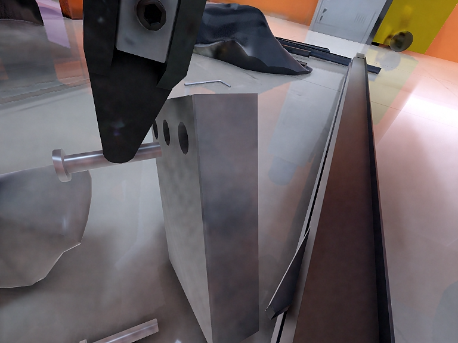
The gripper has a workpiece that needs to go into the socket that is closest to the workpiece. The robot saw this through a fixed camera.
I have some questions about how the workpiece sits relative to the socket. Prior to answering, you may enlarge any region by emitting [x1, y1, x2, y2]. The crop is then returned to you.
[60, 50, 220, 210]
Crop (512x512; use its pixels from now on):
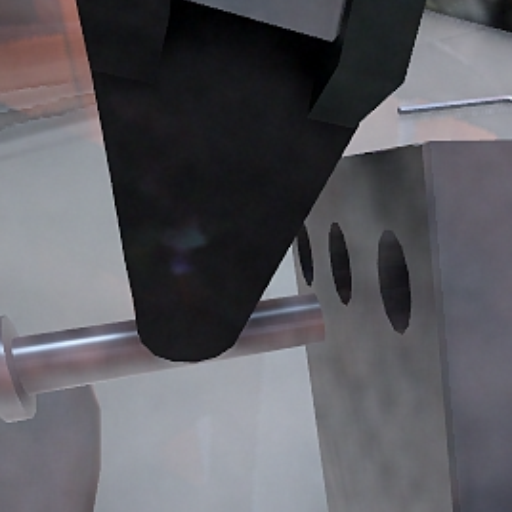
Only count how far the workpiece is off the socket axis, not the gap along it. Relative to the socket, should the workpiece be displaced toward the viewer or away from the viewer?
Away from the viewer
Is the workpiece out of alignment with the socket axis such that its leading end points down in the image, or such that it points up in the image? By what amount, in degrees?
Up, 2 deg
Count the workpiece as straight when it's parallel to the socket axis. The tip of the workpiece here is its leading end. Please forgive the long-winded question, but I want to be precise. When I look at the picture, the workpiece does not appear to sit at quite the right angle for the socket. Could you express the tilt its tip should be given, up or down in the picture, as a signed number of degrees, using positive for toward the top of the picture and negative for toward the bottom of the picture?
-2°
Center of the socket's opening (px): [339, 264]
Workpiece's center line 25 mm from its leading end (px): [56, 360]
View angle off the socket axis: 77 deg
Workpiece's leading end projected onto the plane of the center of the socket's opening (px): [356, 312]
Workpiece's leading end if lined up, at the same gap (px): [303, 267]
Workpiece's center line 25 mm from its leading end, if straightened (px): [52, 350]
